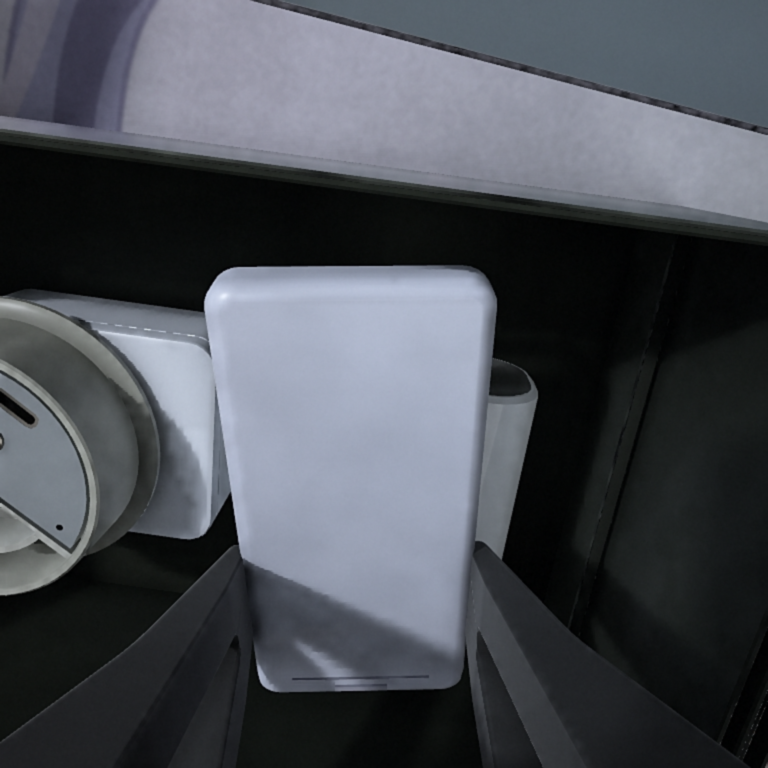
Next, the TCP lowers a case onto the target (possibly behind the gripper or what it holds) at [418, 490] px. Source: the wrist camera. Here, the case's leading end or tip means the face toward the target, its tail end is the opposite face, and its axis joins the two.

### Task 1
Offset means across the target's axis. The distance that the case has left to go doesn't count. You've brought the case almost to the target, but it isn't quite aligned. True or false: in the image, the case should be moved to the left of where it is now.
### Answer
False

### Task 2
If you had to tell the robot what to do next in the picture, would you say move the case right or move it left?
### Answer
I'd say move it right.

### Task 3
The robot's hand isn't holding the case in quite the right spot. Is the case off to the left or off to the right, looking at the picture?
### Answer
It's off to the left.

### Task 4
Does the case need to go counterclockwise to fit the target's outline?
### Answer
No

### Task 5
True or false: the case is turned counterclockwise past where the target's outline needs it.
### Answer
True

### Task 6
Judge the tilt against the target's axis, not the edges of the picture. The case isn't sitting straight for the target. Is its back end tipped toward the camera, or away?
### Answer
Away

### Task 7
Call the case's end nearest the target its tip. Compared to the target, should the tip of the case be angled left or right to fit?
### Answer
Right.

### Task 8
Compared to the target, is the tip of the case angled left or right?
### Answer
Left.

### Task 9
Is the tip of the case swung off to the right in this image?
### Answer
No.

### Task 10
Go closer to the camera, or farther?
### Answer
Farther.

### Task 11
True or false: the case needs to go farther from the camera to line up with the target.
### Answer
True

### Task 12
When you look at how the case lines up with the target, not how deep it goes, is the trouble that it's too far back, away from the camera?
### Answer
No
